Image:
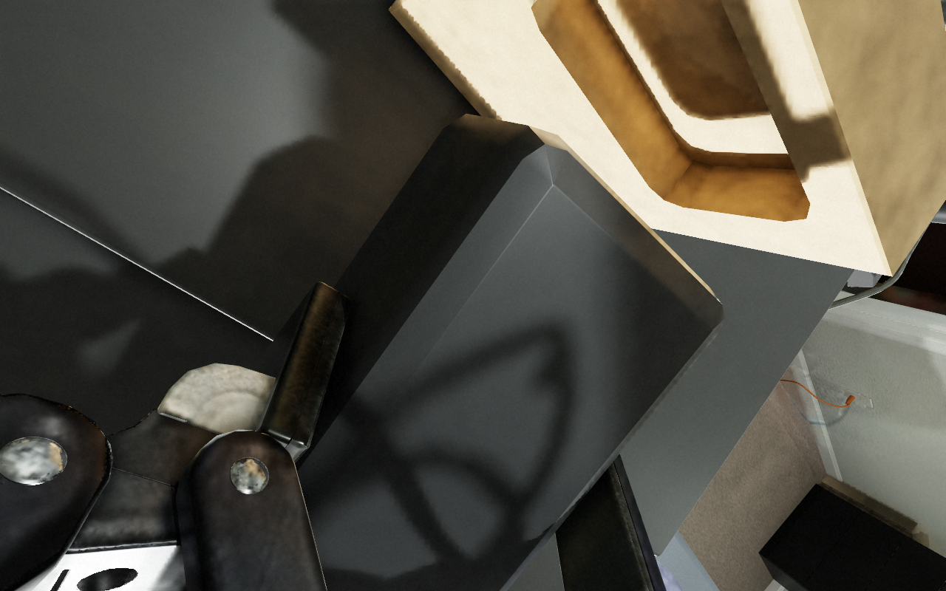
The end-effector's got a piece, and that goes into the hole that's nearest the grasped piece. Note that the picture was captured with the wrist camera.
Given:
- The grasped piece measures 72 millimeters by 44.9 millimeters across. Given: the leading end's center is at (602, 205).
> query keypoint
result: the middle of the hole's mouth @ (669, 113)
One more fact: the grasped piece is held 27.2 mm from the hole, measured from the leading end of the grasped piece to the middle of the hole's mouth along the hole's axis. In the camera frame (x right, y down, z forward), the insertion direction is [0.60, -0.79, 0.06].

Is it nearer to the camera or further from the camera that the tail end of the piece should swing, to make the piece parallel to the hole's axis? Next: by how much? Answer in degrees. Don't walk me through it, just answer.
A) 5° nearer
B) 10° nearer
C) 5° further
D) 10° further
B
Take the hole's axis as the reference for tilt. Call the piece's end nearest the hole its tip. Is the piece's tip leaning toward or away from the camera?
It's leaning toward the camera.
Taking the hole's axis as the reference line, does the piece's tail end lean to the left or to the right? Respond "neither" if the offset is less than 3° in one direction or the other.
neither
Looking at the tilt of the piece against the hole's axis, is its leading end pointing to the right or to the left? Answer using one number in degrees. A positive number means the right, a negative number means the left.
0
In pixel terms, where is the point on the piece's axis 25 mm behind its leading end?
(536, 293)
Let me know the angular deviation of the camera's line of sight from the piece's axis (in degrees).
79
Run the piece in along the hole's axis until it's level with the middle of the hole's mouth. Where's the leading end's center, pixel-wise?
(671, 113)
